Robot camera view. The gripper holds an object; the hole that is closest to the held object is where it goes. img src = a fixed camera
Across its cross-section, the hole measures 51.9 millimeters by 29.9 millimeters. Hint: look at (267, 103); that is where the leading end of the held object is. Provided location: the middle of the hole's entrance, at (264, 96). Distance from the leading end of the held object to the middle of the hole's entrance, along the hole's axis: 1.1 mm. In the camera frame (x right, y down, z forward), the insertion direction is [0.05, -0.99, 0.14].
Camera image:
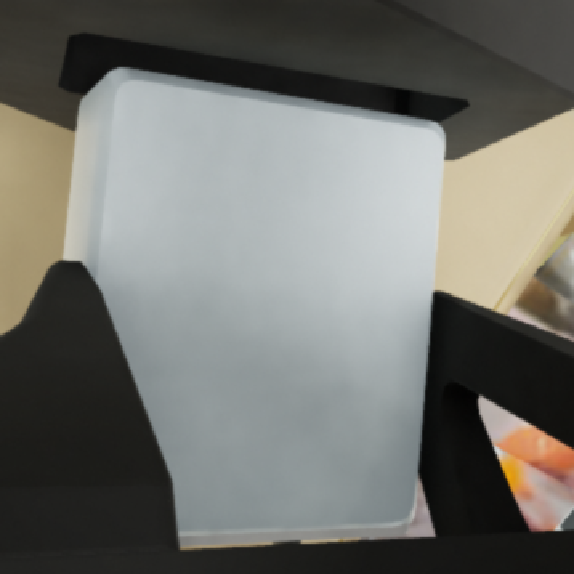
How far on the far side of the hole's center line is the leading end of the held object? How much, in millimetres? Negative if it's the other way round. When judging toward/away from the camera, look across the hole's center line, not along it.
0
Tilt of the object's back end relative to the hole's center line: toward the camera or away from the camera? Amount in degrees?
Away, 4 degrees
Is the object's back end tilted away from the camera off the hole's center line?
Yes
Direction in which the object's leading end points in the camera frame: [0.08, -0.99, 0.07]
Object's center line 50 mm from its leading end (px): (234, 465)
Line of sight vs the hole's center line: 75 degrees
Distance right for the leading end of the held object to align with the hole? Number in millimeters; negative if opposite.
-1
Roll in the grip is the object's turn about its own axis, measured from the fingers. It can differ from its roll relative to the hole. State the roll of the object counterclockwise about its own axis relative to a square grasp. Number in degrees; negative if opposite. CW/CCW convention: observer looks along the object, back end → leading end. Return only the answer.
0
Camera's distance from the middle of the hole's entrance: 14.9 cm
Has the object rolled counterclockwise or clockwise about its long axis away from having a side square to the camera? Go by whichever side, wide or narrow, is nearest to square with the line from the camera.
Clockwise
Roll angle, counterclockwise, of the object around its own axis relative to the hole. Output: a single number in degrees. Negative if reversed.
-4
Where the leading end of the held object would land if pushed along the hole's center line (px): (268, 95)
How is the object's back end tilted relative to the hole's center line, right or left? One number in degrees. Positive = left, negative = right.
1
